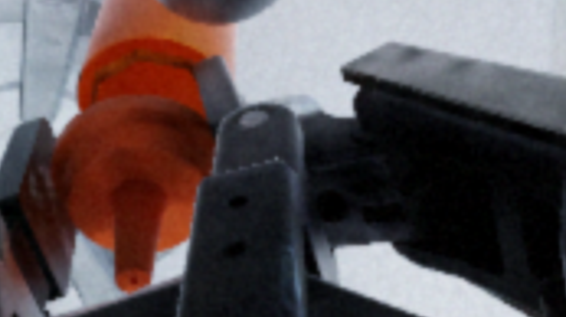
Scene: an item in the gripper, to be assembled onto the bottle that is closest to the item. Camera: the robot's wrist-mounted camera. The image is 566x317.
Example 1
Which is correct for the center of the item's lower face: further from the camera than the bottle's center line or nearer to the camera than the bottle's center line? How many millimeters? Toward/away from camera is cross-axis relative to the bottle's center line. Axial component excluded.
3.1 mm further

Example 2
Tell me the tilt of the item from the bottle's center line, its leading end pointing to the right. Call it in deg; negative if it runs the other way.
-5

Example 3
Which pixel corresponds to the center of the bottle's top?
(152, 114)

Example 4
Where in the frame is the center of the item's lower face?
(139, 163)

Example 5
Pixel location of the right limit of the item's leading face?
(224, 168)

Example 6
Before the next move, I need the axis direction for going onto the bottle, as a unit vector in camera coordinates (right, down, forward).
[0.05, -0.53, 0.85]

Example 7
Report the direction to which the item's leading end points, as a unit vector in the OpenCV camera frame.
[-0.04, -0.53, 0.85]

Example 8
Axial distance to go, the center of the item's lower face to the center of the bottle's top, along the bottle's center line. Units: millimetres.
13.7 mm

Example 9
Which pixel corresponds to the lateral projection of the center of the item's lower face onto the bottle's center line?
(148, 152)

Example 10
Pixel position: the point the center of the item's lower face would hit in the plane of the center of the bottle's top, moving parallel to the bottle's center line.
(143, 125)
